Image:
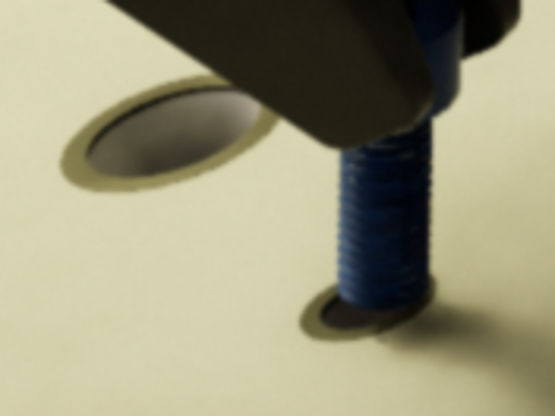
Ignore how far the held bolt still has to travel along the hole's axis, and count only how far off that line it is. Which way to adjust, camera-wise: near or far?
Far.

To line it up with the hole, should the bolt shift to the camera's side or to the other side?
the other side

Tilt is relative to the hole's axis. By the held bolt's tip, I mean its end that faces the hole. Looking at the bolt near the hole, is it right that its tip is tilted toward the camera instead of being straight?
No

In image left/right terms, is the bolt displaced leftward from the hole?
No

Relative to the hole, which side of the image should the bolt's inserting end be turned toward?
Right
